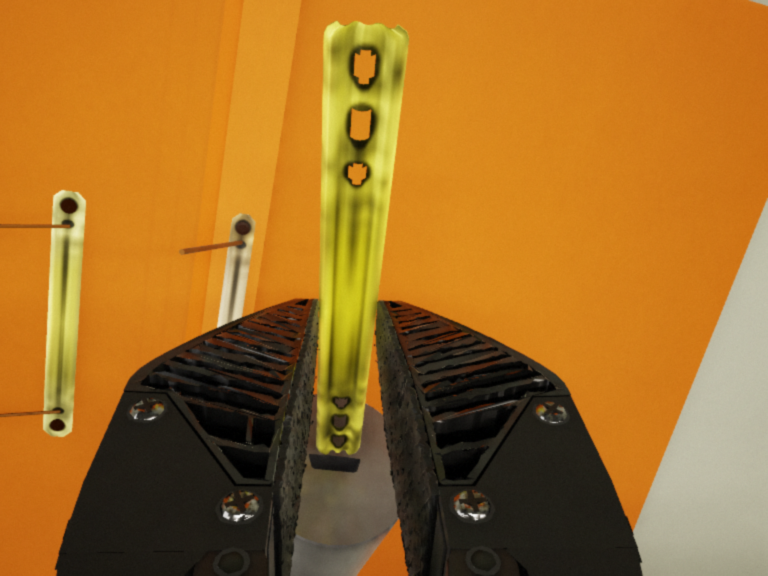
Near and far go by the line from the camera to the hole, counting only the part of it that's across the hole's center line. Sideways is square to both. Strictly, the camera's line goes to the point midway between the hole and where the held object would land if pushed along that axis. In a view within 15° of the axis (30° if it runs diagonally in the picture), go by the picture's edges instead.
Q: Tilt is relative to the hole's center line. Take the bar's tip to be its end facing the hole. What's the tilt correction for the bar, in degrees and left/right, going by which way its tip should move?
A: 10° left
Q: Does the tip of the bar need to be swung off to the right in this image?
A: No.
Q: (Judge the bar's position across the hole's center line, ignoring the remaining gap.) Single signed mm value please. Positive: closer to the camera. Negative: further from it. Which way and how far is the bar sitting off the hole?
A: -2.0
